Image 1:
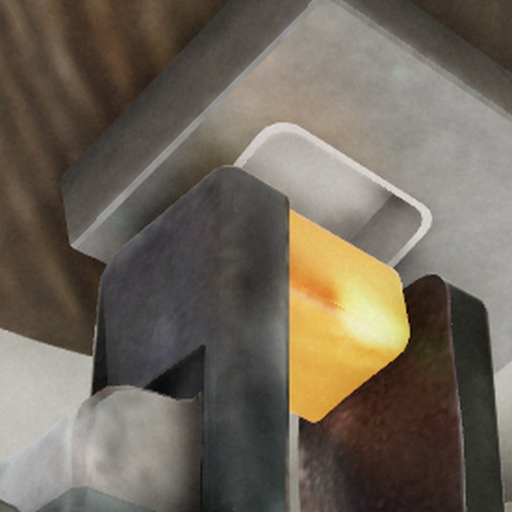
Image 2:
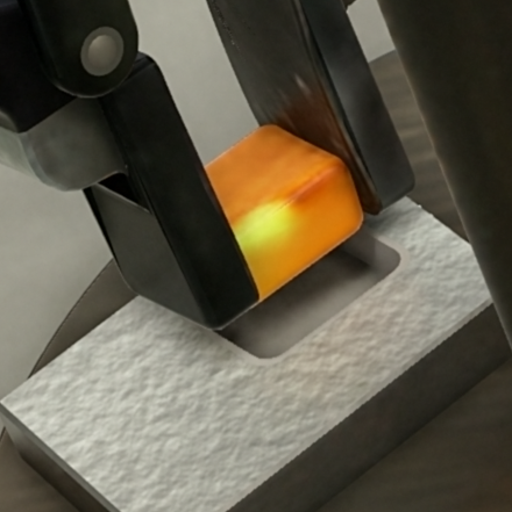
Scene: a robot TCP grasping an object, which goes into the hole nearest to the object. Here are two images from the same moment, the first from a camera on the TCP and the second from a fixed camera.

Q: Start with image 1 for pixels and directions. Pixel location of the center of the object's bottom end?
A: (288, 270)

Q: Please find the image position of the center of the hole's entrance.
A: (309, 227)

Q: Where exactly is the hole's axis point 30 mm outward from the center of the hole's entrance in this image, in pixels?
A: (377, 455)

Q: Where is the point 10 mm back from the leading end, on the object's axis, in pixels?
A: (303, 344)

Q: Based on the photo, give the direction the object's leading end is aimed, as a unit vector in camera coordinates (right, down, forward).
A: [-0.19, -0.75, 0.63]

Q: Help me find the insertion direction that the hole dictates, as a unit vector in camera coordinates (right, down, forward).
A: [-0.23, -0.72, 0.66]

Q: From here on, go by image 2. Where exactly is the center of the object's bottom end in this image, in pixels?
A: (270, 253)

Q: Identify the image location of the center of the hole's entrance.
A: (293, 284)

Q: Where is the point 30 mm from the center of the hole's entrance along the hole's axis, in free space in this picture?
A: (223, 120)

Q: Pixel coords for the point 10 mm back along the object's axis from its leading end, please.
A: (244, 197)

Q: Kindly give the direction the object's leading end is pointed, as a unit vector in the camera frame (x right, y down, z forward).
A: [0.30, 0.69, 0.66]

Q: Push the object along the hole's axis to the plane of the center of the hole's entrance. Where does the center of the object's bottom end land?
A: (276, 268)

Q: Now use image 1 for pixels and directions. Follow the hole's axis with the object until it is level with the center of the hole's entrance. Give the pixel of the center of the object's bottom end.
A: (282, 250)

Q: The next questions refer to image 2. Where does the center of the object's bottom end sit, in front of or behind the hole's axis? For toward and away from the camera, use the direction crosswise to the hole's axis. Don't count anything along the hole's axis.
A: behind

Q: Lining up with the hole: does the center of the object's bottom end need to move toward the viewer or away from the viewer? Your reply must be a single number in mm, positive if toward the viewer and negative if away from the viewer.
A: +4

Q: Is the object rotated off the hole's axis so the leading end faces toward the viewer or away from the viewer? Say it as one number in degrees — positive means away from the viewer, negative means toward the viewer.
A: -3

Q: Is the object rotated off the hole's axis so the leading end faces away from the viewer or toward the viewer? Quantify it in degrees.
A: 3° toward

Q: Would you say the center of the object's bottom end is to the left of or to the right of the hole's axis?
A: left

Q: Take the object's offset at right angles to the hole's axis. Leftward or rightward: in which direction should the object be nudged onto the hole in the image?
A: Rightward

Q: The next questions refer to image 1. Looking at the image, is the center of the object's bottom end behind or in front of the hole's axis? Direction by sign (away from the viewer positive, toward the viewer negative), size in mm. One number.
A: +2
